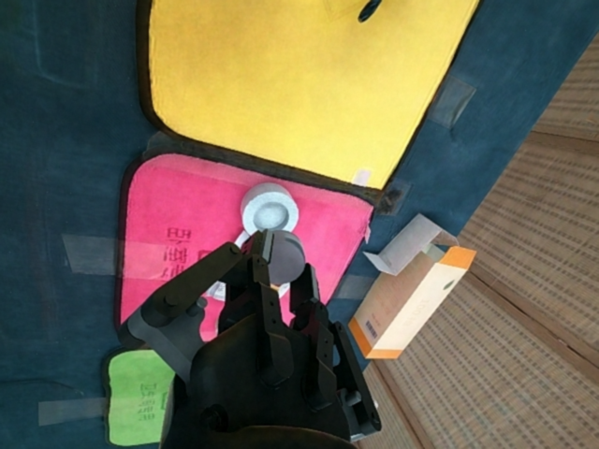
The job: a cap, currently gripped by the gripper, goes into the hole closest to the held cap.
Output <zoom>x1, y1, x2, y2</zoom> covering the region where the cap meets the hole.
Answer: <zoom>190, 170, 320, 300</zoom>
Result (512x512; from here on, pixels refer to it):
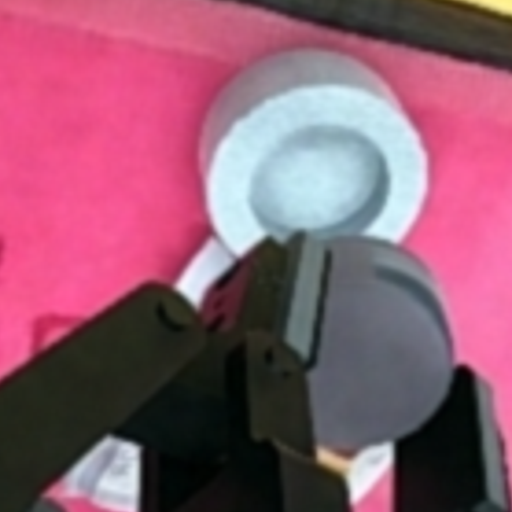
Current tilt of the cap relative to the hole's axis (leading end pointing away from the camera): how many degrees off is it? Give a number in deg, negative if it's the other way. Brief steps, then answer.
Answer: If it were straight, the cap would be seen about 38° from end-on
It's seen about 30° from end-on
Its rear end leans 38 - 30 = 8° closer to the camera, so its leading end points farther from the camera
Answer: 8
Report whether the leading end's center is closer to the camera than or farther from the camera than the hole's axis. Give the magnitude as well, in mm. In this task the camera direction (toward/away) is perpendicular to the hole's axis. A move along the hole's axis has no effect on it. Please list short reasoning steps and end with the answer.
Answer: Leading end at (352, 318), hole at (320, 189)
Gap along the axis ≈ 77.2 mm
Pushed straight in, it lands at (294, 155)
Its miss has a component of 41.1 px closer to the camera
Scale that way ≈ 3.13 px/mm
Offset = 41.1 / 3.13 = 13.1 mm
Answer: 13.1 mm closer
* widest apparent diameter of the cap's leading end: 188 px
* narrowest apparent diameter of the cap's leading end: 161 px
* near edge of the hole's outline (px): (298, 128)
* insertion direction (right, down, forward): [-0.27, -0.49, 0.83]
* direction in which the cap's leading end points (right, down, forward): [-0.11, -0.41, 0.91]
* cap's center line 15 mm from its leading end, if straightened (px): (368, 362)
